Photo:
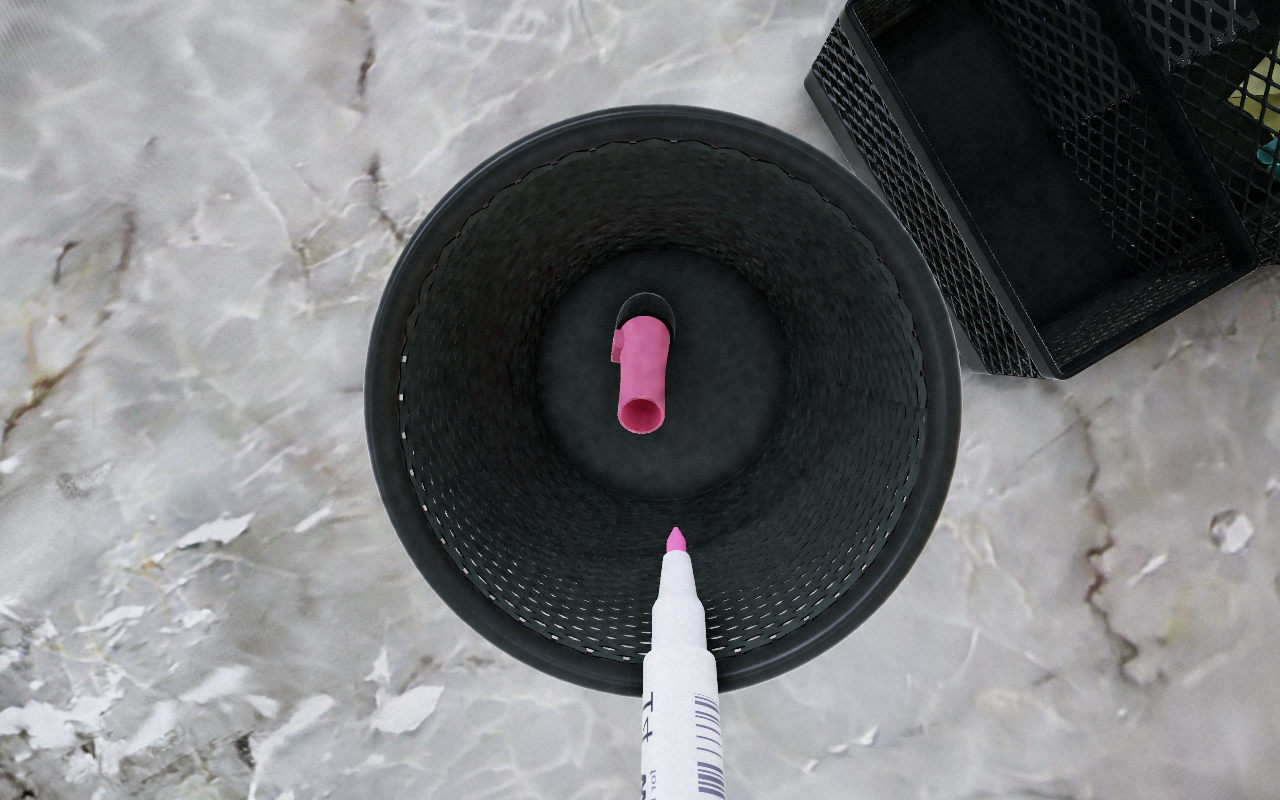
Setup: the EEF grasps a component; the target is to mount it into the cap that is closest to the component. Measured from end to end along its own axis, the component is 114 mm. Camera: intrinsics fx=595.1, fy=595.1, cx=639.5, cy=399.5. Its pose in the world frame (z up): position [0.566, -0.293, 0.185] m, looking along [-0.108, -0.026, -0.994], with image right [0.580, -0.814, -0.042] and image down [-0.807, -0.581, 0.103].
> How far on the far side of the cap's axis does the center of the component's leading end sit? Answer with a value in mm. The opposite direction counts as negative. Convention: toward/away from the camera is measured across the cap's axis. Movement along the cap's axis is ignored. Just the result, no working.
-0.1
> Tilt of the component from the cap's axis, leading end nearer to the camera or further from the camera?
nearer
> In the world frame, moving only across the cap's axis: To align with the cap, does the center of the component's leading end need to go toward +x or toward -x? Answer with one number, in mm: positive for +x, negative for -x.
-4.2
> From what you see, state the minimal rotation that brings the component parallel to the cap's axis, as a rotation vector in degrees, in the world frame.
[-4, 5, 0]
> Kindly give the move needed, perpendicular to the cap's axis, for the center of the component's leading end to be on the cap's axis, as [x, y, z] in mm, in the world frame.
[-4.2, 5.7, 0.0]
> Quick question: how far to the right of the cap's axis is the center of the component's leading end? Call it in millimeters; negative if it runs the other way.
+7.1
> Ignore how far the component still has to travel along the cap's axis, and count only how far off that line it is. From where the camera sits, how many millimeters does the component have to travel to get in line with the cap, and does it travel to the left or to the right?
7.1 mm, to the left
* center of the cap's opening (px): x=641, y=415
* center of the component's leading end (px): x=675, y=528
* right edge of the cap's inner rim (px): x=661, y=415
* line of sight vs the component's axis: 54°
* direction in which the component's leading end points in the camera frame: [0.02, -0.66, 0.75]
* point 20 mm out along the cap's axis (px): x=638, y=474
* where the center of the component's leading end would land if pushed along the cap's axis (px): x=672, y=415
